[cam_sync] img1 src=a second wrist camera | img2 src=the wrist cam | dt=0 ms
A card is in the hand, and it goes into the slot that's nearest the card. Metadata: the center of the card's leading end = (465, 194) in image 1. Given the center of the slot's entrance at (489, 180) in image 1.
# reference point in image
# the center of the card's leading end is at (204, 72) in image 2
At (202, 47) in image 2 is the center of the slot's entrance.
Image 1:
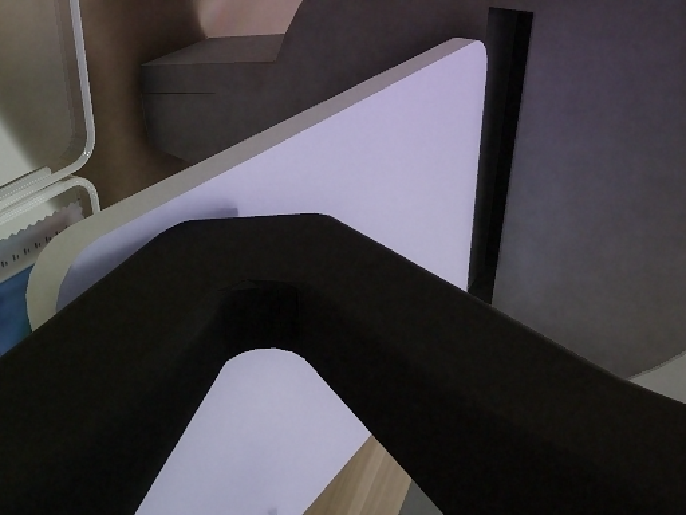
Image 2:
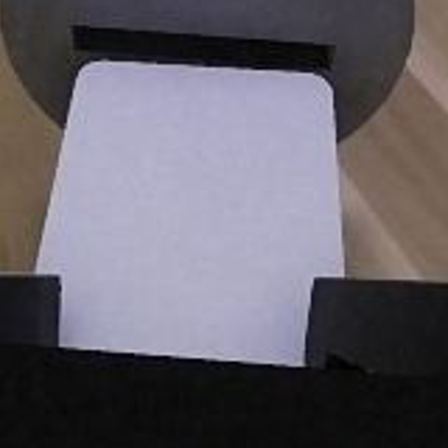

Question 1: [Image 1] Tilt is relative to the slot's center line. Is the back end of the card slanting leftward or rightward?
It slants leftward.
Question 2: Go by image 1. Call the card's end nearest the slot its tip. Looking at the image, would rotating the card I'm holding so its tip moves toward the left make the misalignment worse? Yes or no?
No
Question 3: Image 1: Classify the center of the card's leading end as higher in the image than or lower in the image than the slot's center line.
Lower
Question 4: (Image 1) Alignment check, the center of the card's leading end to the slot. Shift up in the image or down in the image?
Up
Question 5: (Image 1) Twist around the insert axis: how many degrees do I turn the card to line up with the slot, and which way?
2°, clockwise
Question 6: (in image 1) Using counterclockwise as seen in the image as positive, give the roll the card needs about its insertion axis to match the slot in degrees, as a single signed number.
-2
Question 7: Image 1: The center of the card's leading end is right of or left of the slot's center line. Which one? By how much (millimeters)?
Left, 2 mm
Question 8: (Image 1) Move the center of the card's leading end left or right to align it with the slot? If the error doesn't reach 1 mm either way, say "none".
Right
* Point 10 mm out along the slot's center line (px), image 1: (469, 205)
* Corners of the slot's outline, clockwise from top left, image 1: (489, 6), (533, 12), (489, 320), (454, 311)
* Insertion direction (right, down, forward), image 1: [0.44, -0.46, 0.77]
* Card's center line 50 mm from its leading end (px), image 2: (188, 294)
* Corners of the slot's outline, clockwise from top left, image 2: (71, 25), (336, 45), (330, 69), (73, 50)
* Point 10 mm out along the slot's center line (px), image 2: (200, 79)
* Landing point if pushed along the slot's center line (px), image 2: (205, 56)
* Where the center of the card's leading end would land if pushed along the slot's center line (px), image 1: (475, 182)
